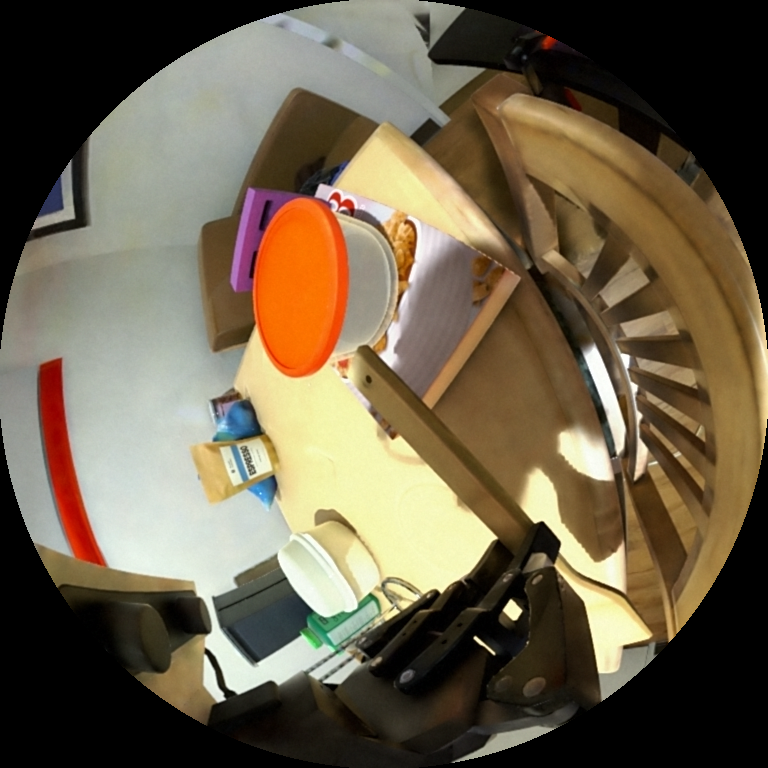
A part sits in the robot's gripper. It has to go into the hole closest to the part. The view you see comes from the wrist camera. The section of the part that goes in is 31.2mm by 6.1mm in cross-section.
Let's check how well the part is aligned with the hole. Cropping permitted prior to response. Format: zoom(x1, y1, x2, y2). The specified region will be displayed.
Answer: zoom(150, 170, 510, 530)
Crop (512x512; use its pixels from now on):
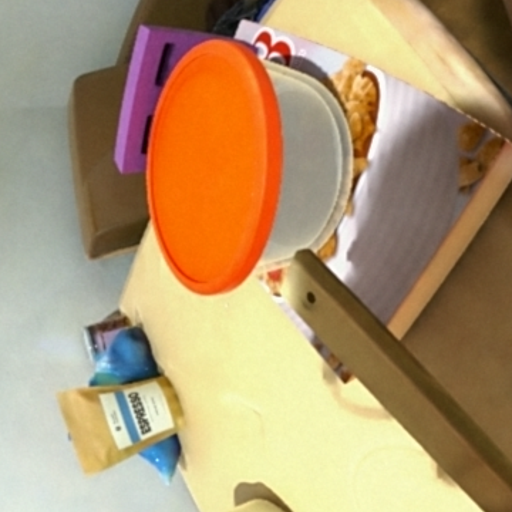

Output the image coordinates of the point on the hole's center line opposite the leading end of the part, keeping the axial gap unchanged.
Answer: [269, 299]

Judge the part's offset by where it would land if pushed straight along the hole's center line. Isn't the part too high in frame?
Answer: Yes

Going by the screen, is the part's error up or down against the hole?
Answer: The error is up on the screen.

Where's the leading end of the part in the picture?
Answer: [291, 270]

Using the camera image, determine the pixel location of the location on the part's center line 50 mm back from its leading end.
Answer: [363, 350]

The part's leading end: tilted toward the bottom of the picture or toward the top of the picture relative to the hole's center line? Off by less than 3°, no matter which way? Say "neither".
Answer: neither

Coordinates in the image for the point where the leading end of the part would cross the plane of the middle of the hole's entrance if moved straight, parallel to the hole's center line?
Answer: [160, 115]

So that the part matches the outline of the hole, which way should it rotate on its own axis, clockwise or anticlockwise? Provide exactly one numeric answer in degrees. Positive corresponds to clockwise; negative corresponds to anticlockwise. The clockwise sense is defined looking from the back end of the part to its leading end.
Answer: +3.5

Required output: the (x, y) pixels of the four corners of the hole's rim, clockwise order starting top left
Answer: [147, 114], [158, 115], [150, 153], [140, 154]

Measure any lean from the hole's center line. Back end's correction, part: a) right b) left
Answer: b

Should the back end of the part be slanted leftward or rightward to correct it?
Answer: It should be slanted leftward.

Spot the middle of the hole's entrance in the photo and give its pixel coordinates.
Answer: [148, 134]

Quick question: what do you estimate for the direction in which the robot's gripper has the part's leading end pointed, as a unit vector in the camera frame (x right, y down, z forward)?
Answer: [-0.63, -0.69, 0.36]

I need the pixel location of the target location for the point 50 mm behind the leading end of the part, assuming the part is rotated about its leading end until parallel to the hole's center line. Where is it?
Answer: [361, 351]

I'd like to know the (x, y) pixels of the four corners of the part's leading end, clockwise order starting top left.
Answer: [296, 247], [306, 245], [287, 291], [278, 294]

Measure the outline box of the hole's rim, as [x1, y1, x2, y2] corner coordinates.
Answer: [140, 114, 158, 154]
